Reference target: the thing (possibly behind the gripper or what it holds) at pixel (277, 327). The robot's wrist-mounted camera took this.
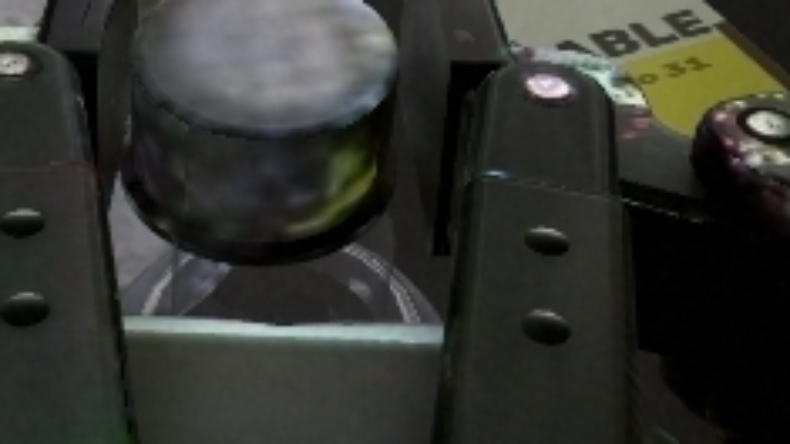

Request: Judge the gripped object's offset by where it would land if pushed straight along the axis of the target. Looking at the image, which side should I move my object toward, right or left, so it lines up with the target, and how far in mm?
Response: Right, 3.5 mm
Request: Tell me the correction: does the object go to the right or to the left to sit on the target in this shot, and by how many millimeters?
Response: To the right, 3.5 millimeters
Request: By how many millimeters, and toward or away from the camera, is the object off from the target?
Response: 6.1 mm away from the camera.
